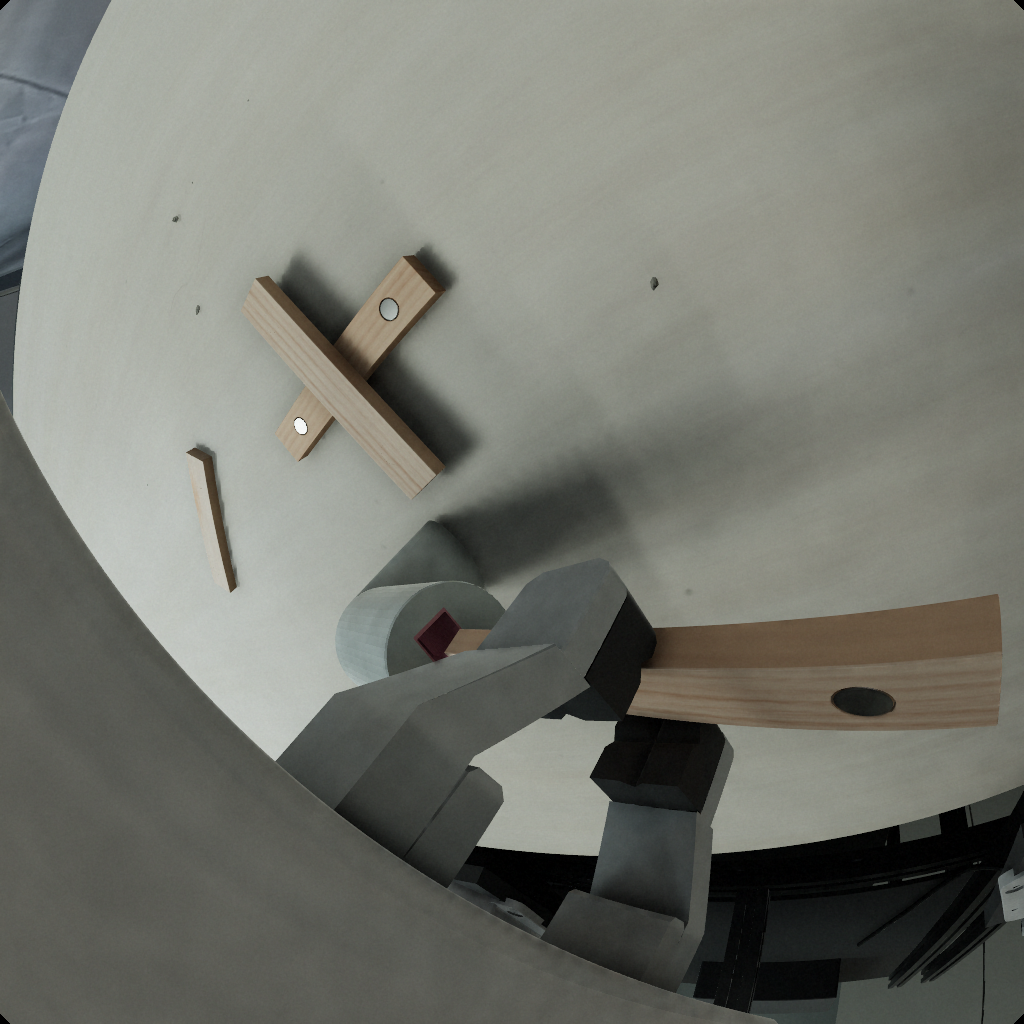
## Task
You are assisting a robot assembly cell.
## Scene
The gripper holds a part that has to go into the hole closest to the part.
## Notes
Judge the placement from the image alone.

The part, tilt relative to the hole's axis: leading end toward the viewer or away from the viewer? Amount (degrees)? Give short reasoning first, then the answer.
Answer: Leading end at (476, 661)
50 mm back along its center line: (633, 674)
If it were straight, that would be at (627, 685)
The difference has a component of 4.6 px away from the viewer
At about 4.03 px/mm, that's 4.6 / 4.03 = 1.1 mm
Its rear end leans asin(1.1 / 50) = 1° that way, so its leading end points toward the viewer
So: 1° toward

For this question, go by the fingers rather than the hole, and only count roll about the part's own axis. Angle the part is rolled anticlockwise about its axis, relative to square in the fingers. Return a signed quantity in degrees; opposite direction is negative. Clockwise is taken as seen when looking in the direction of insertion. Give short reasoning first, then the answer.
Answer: Across its leading end, its midline runs from (469, 673) to (484, 649)
Square in the fingers, that would run from (467, 672) to (485, 650)
So it's rolled about 8° anticlockwise
So: +8

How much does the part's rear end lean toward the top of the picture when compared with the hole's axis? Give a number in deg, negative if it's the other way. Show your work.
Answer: Leading end at (476, 661)
50 mm back along its center line: (633, 674)
If it were straight, that would be at (627, 685)
The difference has a component of 11.1 px toward the top of the picture
At about 5.98 px/mm, that's 11.1 / 5.98 = 1.9 mm
Its rear end leans asin(1.9 / 50) = 2° that way, so its leading end points toward the bottom of the picture
So: +2

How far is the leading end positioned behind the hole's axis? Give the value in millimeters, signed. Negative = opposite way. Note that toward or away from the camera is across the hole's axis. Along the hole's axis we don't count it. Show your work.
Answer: Leading end at (476, 661), hole at (456, 654)
Gap along the axis ≈ 7.8 mm
Pushed straight in, it lands at (461, 658)
Its miss has a component of 6.1 px away from the viewer
Scale that way ≈ 3.44 px/mm
Offset = 6.1 / 3.44 = 1.8 mm
So: +1.8

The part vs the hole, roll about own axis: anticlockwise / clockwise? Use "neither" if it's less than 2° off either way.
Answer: anticlockwise

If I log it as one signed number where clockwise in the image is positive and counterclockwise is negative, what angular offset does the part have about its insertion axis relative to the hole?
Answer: -9°

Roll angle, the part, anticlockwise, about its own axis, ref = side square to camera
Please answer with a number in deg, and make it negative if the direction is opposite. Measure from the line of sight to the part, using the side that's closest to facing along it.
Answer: -29
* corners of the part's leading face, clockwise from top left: (459, 628), (507, 668), (493, 692), (443, 652)
